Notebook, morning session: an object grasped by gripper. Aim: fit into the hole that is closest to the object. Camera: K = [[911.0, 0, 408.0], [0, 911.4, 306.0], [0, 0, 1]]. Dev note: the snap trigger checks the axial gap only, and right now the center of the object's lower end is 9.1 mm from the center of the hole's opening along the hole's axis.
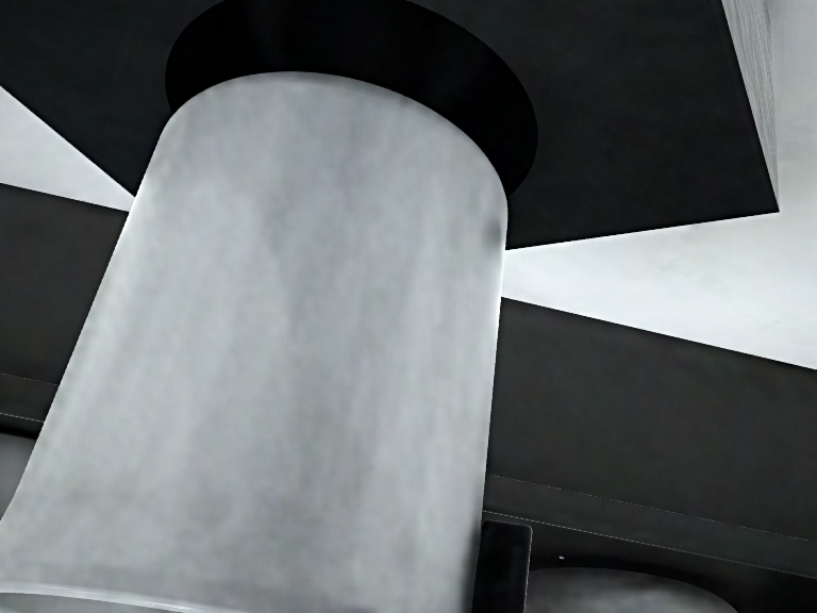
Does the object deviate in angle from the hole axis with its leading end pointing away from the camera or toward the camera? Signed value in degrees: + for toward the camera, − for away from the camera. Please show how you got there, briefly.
Leading end at (337, 178)
50 mm back along its center line: (277, 434)
If it were straight, that would be at (279, 433)
The difference has a component of 1.6 px away from the camera
At about 2.0 px/mm, that's 1.6 / 2.0 = 0.8 mm
Its rear end leans asin(0.8 / 50) = 1° that way, so its leading end points toward the camera
=> 1
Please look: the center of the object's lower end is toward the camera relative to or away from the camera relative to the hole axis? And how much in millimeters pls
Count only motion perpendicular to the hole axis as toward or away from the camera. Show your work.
Leading end at (337, 178), hole at (350, 129)
Gap along the axis ≈ 9.1 mm
Pushed straight in, it lands at (346, 138)
Its miss has a component of 10.0 px away from the camera
Scale that way ≈ 3.29 px/mm
Offset = 10.0 / 3.29 = 3.0 mm
=> 3.0 mm away
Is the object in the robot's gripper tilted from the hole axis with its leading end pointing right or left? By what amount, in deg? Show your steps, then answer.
Leading end at (337, 178)
50 mm back along its center line: (277, 434)
If it were straight, that would be at (279, 433)
The difference has a component of 2.1 px left
At about 6.33 px/mm, that's 2.1 / 6.33 = 0.3 mm
Its rear end leans asin(0.3 / 50) = 0° that way
=> 0°
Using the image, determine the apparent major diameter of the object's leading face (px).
330
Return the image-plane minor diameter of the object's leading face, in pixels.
185
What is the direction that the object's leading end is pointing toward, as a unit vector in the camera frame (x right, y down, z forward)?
[0.16, -0.88, 0.45]
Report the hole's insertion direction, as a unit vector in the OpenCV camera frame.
[0.15, -0.87, 0.46]
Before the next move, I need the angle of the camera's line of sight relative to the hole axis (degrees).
52
